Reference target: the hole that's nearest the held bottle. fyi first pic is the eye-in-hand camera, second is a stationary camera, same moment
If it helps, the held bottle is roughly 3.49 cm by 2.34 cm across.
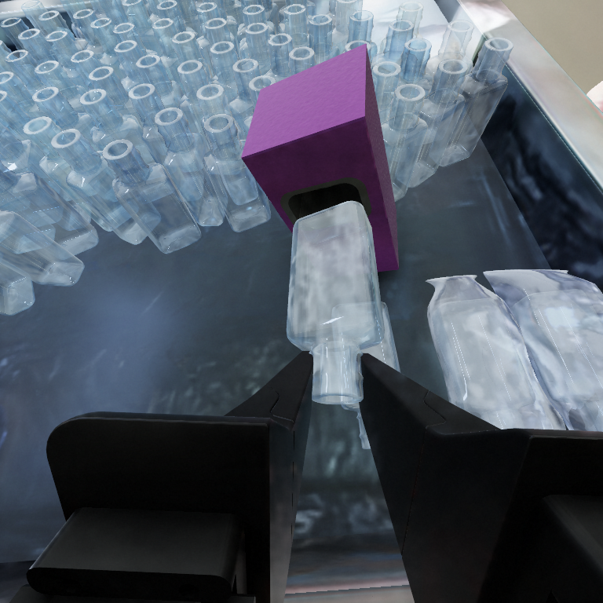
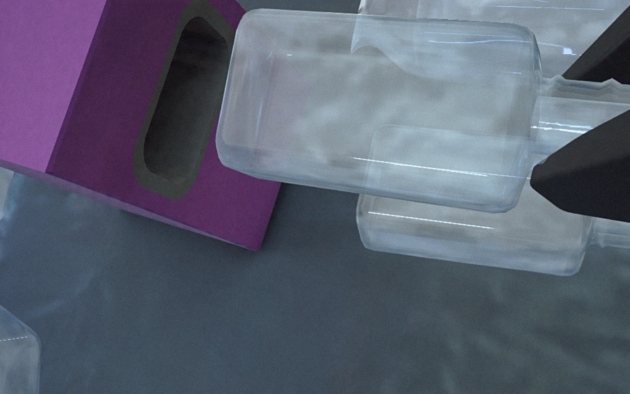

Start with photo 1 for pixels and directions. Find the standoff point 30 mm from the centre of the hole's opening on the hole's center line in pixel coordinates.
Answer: (321, 256)
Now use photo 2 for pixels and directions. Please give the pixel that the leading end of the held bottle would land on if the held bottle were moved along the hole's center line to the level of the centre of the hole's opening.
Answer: (192, 81)
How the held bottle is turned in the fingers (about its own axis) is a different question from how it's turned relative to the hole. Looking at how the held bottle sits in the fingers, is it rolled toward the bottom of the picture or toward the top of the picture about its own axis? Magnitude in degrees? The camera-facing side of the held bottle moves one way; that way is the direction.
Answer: Down, 27.4°
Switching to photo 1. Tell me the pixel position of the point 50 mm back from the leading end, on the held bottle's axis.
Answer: (334, 317)
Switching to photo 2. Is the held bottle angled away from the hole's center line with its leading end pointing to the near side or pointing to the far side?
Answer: Far side
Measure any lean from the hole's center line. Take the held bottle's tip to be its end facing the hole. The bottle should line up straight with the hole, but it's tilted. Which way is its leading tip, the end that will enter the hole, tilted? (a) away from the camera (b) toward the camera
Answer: a
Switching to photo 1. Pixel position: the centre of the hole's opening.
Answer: (325, 207)
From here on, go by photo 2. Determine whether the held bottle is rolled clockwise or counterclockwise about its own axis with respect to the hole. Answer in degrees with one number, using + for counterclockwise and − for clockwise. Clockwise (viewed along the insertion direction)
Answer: 4.1
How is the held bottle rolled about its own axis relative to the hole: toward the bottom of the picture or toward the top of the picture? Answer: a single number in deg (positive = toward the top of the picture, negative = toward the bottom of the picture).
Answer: -4.1
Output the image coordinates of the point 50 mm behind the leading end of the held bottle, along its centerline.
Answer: (470, 117)
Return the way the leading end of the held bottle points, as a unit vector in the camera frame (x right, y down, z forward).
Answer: [-0.92, -0.14, 0.37]
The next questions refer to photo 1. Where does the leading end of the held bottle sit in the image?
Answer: (331, 224)
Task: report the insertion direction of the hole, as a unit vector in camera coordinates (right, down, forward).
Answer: [0.11, -0.90, 0.42]
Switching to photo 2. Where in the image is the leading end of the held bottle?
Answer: (245, 94)
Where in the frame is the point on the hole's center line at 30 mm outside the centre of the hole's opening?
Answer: (309, 132)
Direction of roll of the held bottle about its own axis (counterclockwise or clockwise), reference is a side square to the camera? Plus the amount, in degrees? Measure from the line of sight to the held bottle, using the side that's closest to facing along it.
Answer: Clockwise, 12.1°
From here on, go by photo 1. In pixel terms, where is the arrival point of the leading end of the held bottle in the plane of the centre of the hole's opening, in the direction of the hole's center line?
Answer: (333, 203)
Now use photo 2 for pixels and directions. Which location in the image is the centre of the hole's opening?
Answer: (189, 102)
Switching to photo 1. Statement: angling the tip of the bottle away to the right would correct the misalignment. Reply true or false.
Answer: true
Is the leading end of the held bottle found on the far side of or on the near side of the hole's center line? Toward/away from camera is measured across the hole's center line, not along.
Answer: Near side
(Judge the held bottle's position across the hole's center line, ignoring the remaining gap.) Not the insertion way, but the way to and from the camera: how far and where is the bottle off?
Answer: 3 mm too close to the camera
